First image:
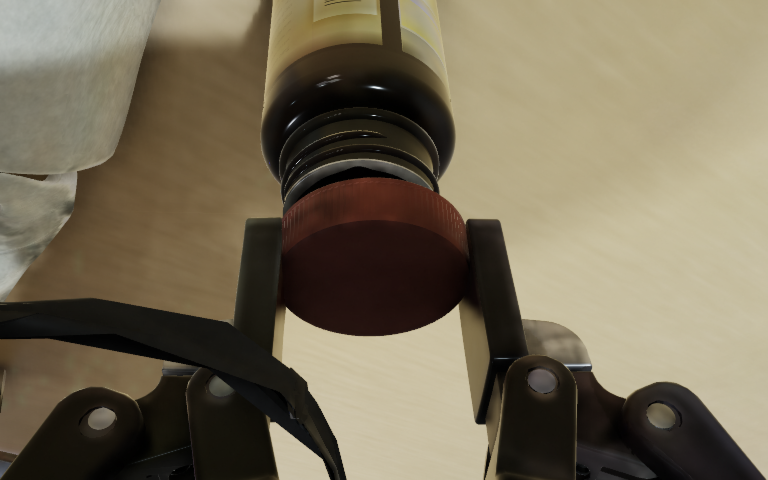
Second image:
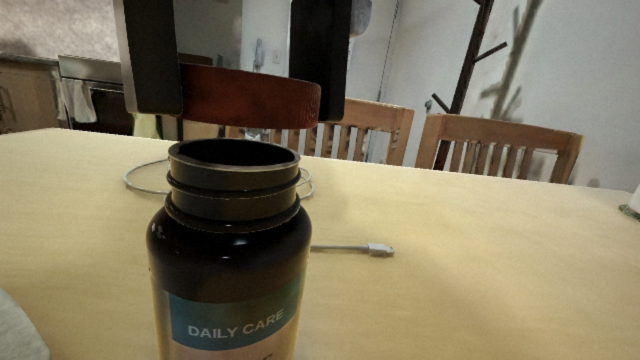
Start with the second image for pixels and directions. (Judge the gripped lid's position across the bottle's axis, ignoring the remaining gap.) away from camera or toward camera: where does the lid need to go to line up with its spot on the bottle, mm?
toward camera, 2.3 mm
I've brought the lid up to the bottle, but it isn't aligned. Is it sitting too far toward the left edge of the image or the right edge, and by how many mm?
The right edge, 1.2 mm
